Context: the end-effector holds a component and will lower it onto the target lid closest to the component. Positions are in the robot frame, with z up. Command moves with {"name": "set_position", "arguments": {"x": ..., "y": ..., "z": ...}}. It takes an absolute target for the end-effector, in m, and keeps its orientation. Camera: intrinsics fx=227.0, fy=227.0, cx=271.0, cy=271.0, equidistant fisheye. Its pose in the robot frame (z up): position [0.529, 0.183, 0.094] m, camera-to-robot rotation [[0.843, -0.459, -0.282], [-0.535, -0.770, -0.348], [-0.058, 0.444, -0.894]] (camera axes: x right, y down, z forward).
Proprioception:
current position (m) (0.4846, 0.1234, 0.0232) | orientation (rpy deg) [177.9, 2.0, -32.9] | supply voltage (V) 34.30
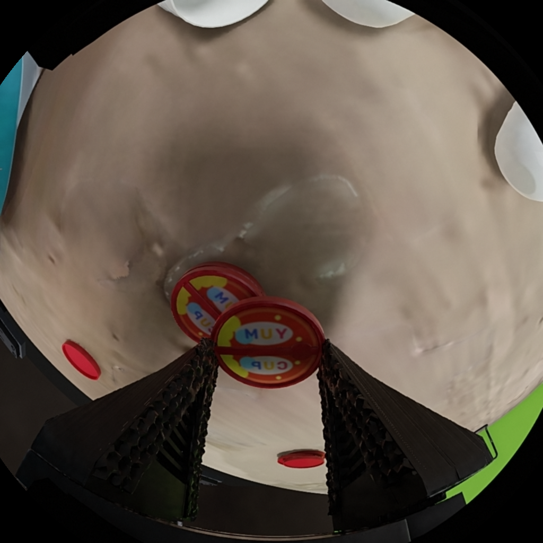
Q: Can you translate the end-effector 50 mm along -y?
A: {"name": "set_position", "arguments": {"x": 0.4846, "y": 0.0734, "z": 0.0232}}
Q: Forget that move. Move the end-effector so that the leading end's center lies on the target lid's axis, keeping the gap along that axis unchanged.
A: {"name": "set_position", "arguments": {"x": 0.4651, "y": 0.1412, "z": 0.0232}}
